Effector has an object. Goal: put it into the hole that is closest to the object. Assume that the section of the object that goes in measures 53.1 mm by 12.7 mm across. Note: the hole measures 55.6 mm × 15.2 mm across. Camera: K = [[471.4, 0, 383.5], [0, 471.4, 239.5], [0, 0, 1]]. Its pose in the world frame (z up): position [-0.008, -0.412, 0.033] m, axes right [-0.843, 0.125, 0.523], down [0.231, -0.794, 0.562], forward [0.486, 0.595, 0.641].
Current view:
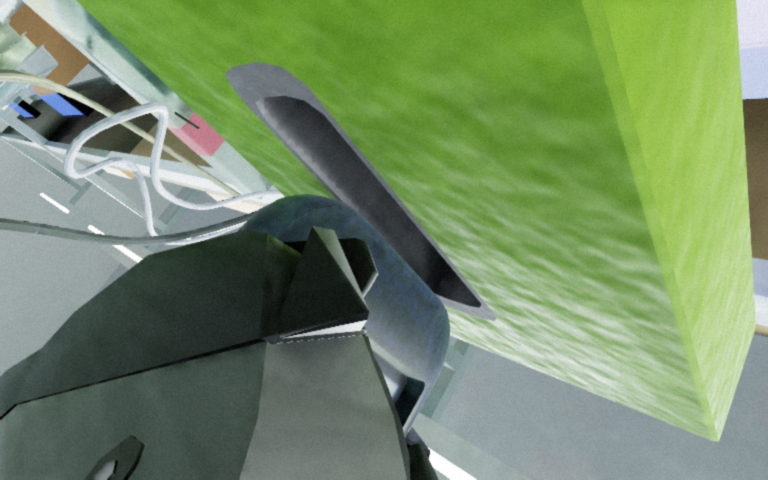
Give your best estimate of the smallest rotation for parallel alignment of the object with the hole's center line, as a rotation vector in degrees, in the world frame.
[0, 0, 0]

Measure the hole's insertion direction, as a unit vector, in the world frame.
[-0.47, 0.88, 0.00]

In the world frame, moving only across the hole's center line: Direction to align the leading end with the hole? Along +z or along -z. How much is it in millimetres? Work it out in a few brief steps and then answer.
Move right ≈ -3.9 mm, along [-0.60, -0.32, 0.74]
Move to the far side ≈ -12.4 mm, along [0.65, 0.35, 0.68]
z: -3.9 × 0.74 + -12.4 × 0.68 = -11.3 mm
So: -z, 11.3 mm

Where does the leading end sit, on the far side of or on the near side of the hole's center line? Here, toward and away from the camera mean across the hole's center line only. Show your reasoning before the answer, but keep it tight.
Leading end at (391, 254), hole at (385, 222)
Gap along the axis ≈ 0.7 mm
Pushed straight in, it lands at (393, 251)
Its miss has a component of 21.0 px to the far side
Scale that way ≈ 1.69 px/mm
Offset = 21.0 / 1.69 = 12.4 mm
So: far side

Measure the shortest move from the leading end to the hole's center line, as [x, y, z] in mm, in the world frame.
[-5.7, -3.1, -11.3]
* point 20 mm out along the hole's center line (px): (320, 325)
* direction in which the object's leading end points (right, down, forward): [0.52, -0.81, 0.29]
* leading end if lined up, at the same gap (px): (383, 225)
